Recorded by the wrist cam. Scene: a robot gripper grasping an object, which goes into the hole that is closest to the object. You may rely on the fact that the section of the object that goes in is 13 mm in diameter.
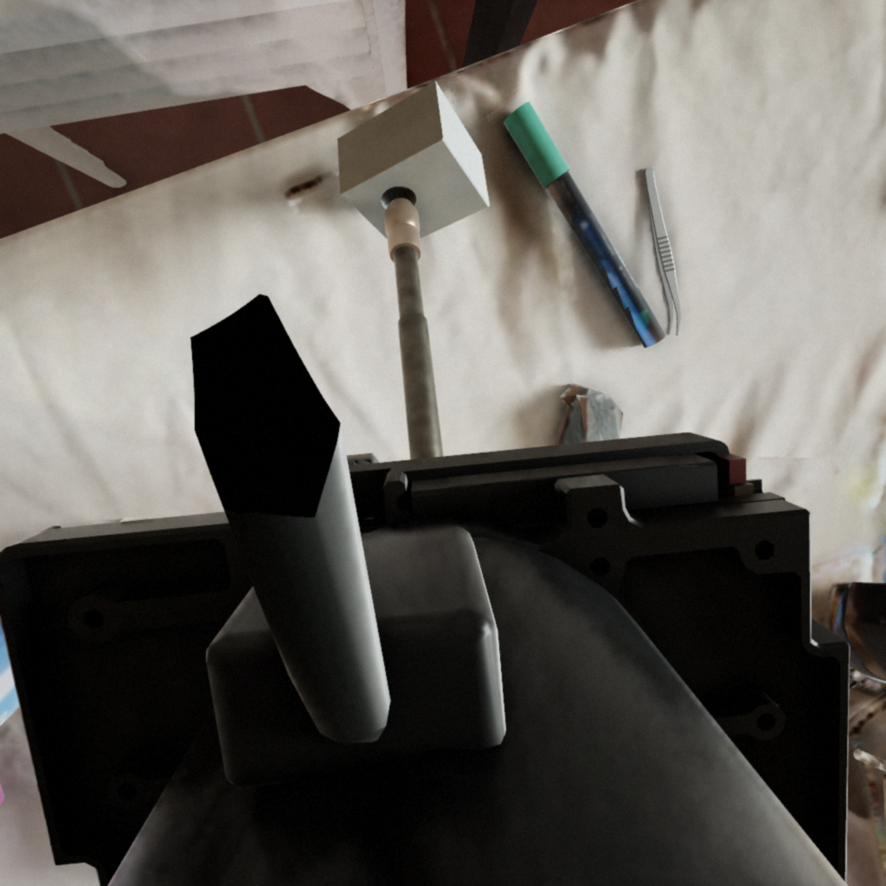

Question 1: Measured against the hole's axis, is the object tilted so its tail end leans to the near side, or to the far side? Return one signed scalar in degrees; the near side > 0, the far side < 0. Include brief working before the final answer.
If it were straight, the object would be seen about 47° from end-on
It's seen about 41° from end-on
Its tail end leans 47 - 41 = 6° to the near side, so its leading end points to the far side
Final answer: 6

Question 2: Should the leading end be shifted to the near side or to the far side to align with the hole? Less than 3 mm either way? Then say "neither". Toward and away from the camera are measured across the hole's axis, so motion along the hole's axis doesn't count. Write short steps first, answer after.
Leading end at (400, 206), hole at (398, 200)
Gap along the axis ≈ 2.9 mm
Pushed straight in, it lands at (399, 200)
Its miss has a component of 0.7 px to the far side
Scale that way ≈ 1.89 px/mm
Offset = 0.7 / 1.89 = 0.4 mm
Final answer: neither

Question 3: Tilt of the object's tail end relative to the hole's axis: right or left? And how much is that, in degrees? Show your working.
Leading end at (400, 206)
50 mm back along its center line: (410, 305)
If it were straight, that would be at (410, 315)
The difference has a component of 1.2 px right
At about 2.79 px/mm, that's 1.2 / 2.79 = 0.4 mm
Its tail end leans asin(0.4 / 50) = 0° that way
Final answer: 0 degrees
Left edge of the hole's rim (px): (380, 201)
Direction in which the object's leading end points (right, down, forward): [-0.11, -0.89, 0.45]
